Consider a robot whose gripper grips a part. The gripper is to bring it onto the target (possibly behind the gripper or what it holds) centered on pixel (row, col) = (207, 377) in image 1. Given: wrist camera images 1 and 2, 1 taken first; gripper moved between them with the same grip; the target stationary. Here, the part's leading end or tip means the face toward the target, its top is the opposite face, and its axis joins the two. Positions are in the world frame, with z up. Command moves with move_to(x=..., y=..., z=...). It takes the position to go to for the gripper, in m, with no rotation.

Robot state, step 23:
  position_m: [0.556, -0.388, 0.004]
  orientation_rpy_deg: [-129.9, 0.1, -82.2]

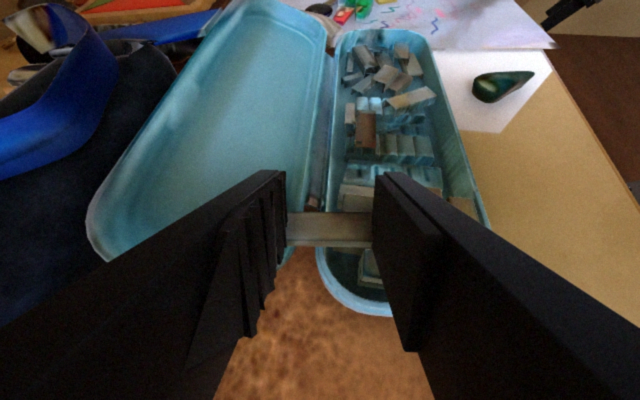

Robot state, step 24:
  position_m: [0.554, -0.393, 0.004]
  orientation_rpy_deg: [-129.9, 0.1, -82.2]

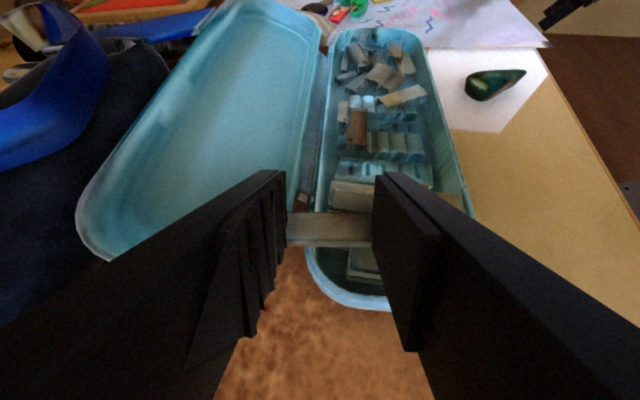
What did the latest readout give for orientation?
[-129.9, 0.1, -82.2]
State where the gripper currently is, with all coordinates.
[0.554, -0.393, 0.004]
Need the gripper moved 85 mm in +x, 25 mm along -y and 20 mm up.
move_to(x=0.639, y=-0.418, z=0.024)
